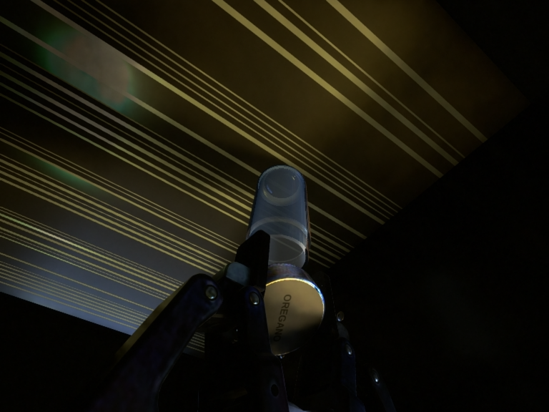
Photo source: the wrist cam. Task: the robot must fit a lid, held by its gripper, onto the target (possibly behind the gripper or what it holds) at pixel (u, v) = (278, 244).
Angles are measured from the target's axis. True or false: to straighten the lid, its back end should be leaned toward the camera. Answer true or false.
false
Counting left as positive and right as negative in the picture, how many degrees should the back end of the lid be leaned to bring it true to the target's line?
17°
